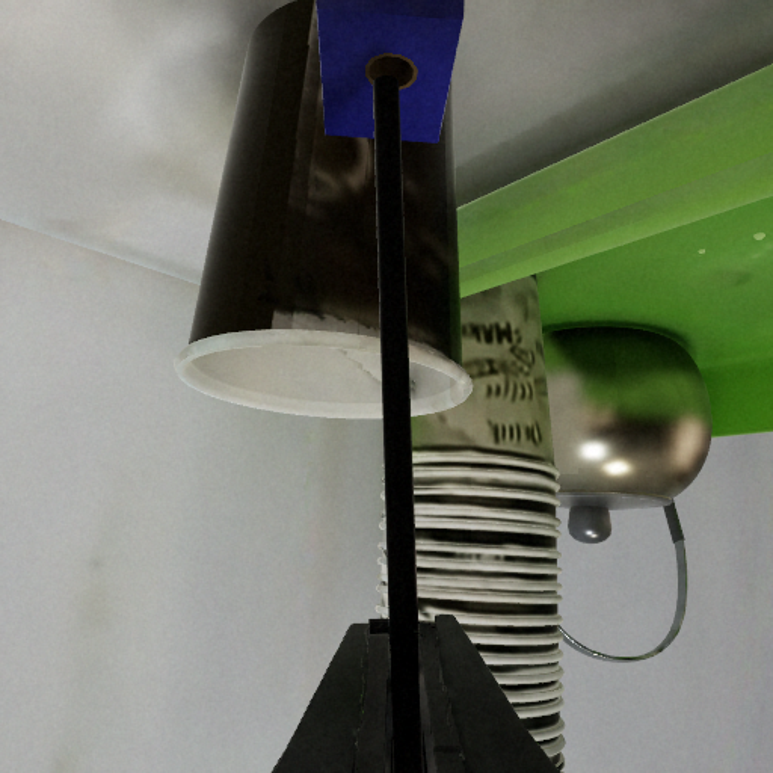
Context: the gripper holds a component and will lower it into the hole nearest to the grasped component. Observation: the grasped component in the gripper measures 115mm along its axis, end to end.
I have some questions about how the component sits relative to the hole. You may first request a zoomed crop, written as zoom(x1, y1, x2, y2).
zoom(260, 0, 600, 340)
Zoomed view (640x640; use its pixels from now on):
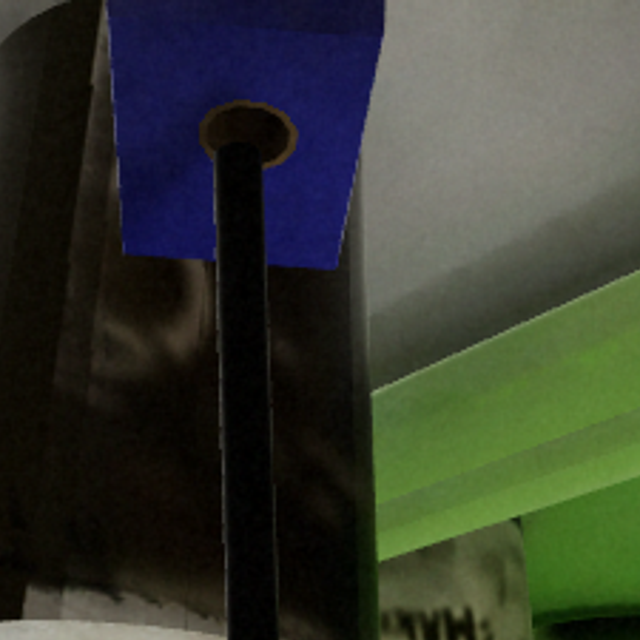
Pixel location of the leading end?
x=237, y=156
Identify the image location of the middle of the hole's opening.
x=247, y=136
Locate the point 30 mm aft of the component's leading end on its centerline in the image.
x=248, y=495
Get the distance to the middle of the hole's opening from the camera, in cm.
12.8 cm
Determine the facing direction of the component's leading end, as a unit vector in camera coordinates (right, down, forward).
[-0.03, -0.99, 0.15]
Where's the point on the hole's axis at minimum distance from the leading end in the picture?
x=243, y=202
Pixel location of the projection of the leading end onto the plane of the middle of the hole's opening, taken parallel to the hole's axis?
x=241, y=88
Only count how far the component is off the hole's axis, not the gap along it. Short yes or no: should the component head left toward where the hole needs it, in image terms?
No
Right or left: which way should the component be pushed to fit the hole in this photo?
It should be pushed to the right.
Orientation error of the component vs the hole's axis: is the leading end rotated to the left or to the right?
Left
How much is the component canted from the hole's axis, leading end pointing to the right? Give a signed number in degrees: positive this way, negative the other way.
-5
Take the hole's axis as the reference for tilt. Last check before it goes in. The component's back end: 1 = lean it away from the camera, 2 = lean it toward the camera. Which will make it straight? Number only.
2
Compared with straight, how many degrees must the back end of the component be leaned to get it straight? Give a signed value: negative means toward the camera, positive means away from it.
-6°
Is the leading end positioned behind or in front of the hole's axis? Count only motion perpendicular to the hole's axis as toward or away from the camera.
In front
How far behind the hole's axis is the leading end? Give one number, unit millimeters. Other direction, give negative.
-6
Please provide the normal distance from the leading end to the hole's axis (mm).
6 mm
